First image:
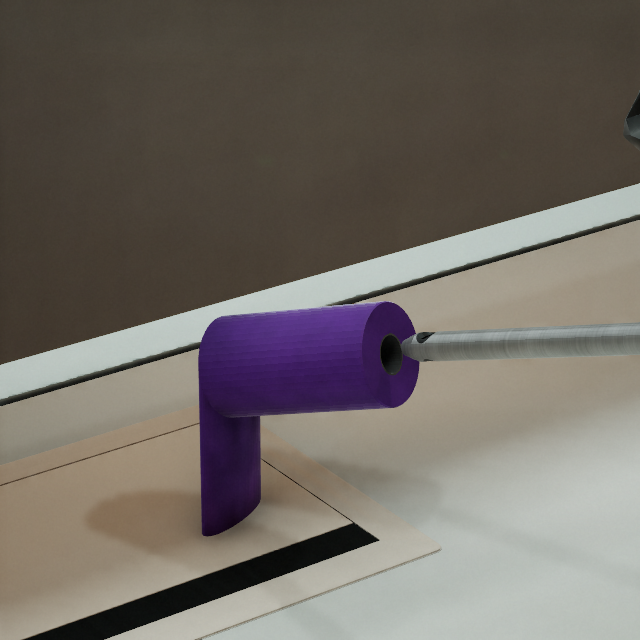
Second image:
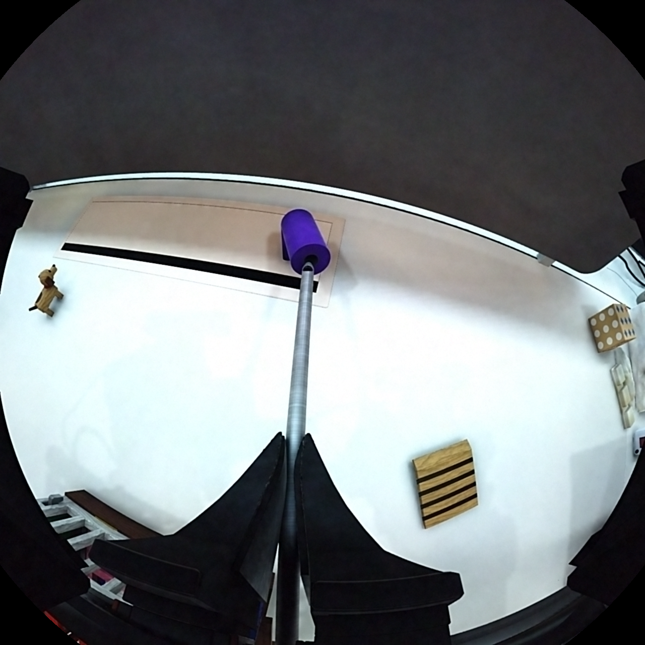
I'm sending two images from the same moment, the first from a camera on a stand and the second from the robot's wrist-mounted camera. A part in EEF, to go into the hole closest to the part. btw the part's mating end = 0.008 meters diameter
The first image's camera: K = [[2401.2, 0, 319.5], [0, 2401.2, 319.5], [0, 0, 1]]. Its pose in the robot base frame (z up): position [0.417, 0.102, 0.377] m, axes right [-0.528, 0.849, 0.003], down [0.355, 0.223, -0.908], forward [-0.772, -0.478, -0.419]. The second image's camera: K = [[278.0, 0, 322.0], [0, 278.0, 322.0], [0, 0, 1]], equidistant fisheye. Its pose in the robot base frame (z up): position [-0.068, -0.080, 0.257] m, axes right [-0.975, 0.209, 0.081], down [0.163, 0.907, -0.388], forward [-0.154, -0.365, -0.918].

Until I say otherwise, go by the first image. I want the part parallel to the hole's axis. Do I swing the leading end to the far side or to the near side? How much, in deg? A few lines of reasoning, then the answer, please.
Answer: Leading end at [406, 347]
50 mm back along its center line: [538, 342]
If it were straight, that would be at [568, 335]
The difference has a component of 24.8 px to the near side
At about 1.9 px/mm, that's 24.8 / 1.9 = 13.1 mm
Its back end leans asin(13.1 / 50) = 15° that way, so its leading end points to the far side
So: 15° to the near side
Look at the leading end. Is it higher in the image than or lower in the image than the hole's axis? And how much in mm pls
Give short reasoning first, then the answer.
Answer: Leading end at [406, 347], hole at [391, 354]
Gap along the axis ≈ 7.7 mm
Pushed straight in, it lands at [382, 349]
Its miss has a component of 5.6 px toward the top of the picture
Scale that way ≈ 3.66 px/mm
Offset = 5.6 / 3.66 = 1.5 mm
So: 1.5 mm higher
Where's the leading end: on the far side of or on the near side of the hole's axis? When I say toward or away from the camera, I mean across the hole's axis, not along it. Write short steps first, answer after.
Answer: The first image: leading end at [406, 347], hole at [391, 354]
The second image: leading end at [308, 264], hole at [311, 260]
Let g be the gap along the axis, d the offset away from the first image's camera, and s the offset downward in the first image
s ≈ -1.5 mm
In the first image it looks 4.2 mm out along the axis: 0.84 g + 0.54 d = 4.2
In the second image it looks -2.6 mm across the axis (right is positive): 0.83 d - 0.56 s = -2.6
Solving: g = 7.7 mm, d = -4.1 mm
So: Near side
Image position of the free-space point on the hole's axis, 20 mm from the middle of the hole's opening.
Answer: [453, 349]
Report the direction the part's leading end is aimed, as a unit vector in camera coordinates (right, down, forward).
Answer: [-0.65, 0.03, 0.76]
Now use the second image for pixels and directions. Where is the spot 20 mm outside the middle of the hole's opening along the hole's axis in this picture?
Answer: [317, 278]
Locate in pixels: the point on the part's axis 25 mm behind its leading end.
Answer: [306, 287]
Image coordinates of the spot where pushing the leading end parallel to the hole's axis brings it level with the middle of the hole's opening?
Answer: [306, 258]
